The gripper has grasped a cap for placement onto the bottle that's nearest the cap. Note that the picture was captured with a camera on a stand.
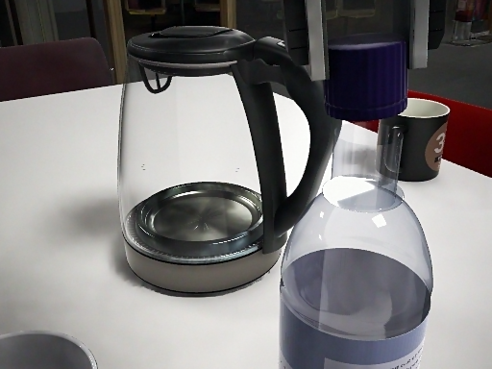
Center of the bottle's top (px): (362, 190)
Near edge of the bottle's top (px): (361, 209)
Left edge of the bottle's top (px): (322, 186)
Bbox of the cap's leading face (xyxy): [324, 96, 407, 122]
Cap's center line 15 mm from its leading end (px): (364, 68)
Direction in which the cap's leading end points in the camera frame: [0.13, 0.89, 0.43]
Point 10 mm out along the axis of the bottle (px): (365, 166)
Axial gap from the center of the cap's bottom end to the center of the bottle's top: 31 mm
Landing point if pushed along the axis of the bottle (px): (358, 183)
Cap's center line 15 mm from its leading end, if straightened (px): (368, 68)
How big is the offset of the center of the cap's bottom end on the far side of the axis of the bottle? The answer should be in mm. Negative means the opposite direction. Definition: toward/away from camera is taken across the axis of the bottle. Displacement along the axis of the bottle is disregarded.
6
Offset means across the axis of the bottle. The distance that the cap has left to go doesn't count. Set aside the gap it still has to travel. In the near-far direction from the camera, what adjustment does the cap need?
Move it nearer the camera.
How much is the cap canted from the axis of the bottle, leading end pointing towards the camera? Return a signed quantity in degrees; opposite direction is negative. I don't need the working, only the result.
-2
